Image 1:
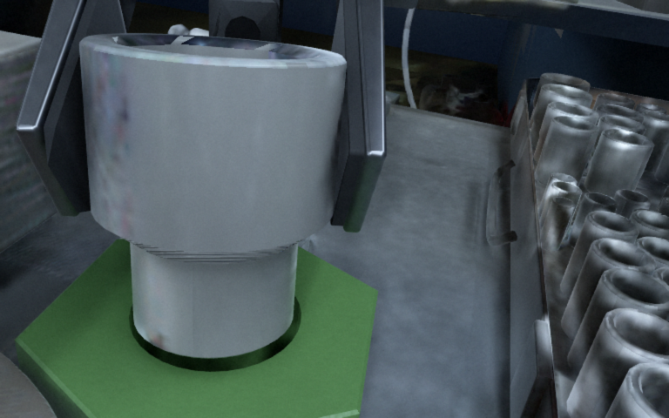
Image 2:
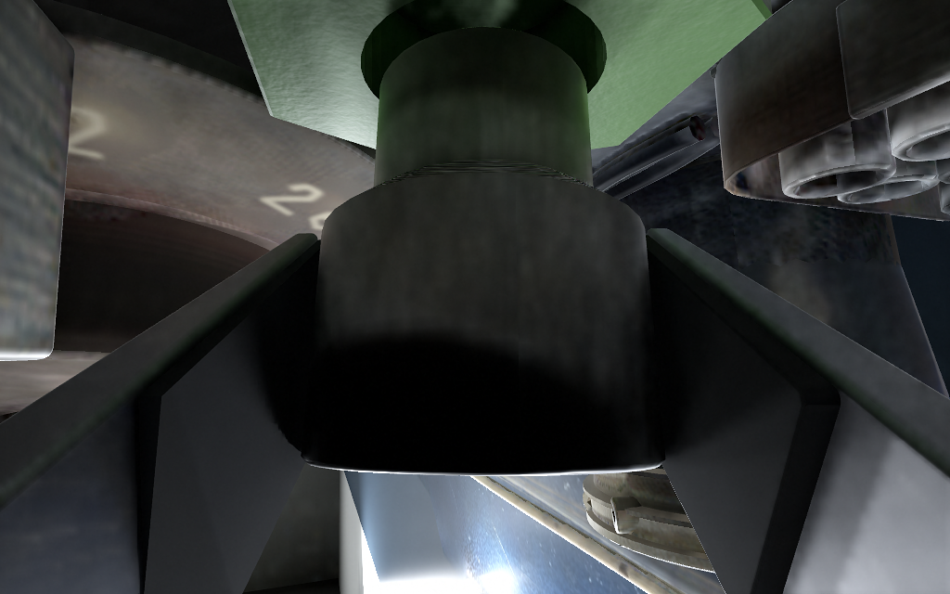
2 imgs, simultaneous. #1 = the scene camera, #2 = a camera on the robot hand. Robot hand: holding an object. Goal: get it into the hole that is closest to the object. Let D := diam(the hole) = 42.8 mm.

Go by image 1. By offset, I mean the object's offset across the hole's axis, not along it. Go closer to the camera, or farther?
Farther.

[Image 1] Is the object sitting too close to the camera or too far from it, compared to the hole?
Too close

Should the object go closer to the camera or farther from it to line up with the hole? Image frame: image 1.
Farther

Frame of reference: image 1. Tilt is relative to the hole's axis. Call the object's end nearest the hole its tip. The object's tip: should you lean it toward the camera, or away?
away

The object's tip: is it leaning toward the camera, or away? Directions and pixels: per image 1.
toward

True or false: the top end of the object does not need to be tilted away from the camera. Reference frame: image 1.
True
